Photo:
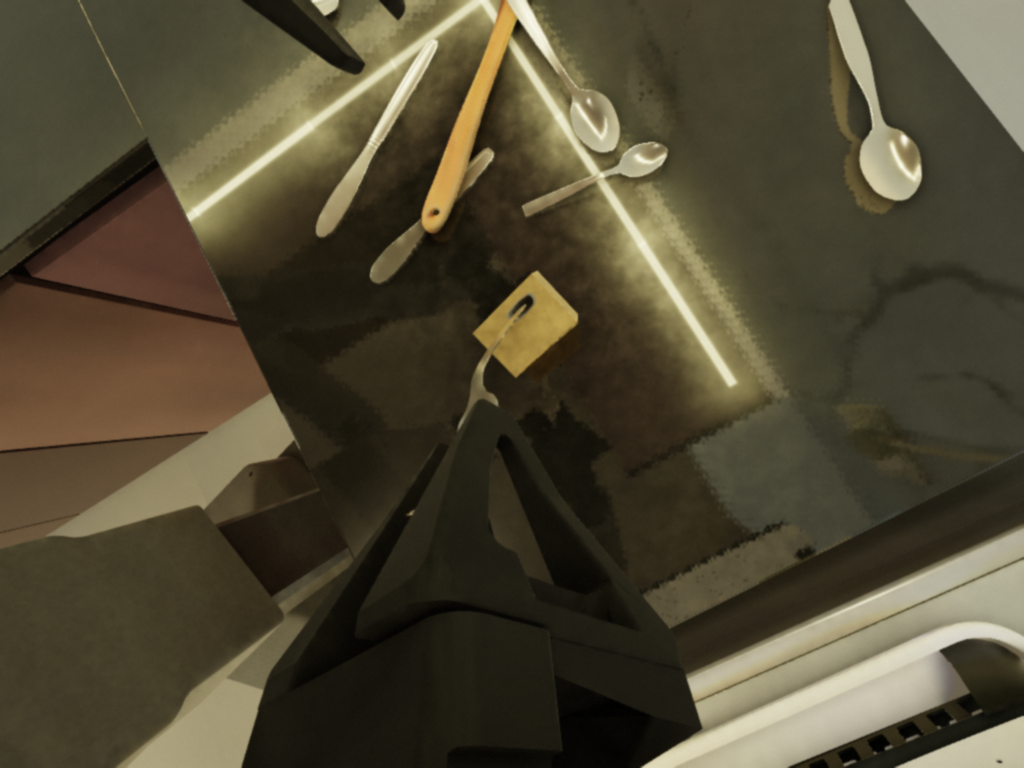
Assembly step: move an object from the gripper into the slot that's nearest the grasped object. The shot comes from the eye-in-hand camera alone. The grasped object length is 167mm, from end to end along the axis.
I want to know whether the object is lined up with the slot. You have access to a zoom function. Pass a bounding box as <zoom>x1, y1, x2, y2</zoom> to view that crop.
<zoom>490, 240, 590, 340</zoom>
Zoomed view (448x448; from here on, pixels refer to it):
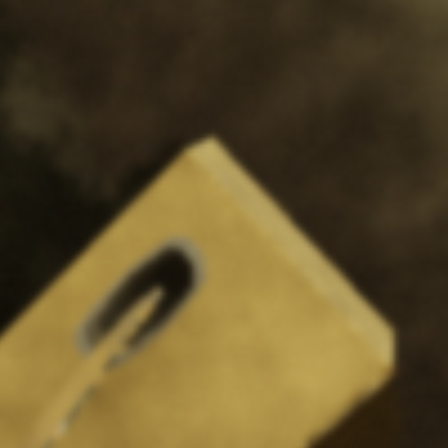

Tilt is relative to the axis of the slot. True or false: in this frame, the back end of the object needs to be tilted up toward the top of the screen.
True

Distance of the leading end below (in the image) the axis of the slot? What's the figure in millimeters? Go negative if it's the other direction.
0.3

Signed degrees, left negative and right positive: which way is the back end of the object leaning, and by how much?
-2°

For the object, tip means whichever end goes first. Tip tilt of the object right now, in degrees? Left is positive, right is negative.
-2°

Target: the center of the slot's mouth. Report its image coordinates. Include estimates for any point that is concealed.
(140, 304)

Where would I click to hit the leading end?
(138, 307)

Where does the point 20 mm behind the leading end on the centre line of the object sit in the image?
(112, 353)

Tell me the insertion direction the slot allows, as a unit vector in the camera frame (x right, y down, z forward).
[0.16, -0.30, 0.94]

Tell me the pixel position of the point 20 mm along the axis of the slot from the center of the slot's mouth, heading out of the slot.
(119, 324)

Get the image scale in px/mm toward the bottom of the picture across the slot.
7.3

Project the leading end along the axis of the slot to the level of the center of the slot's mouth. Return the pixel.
(140, 306)

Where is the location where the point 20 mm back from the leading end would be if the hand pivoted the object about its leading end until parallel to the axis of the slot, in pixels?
(117, 328)
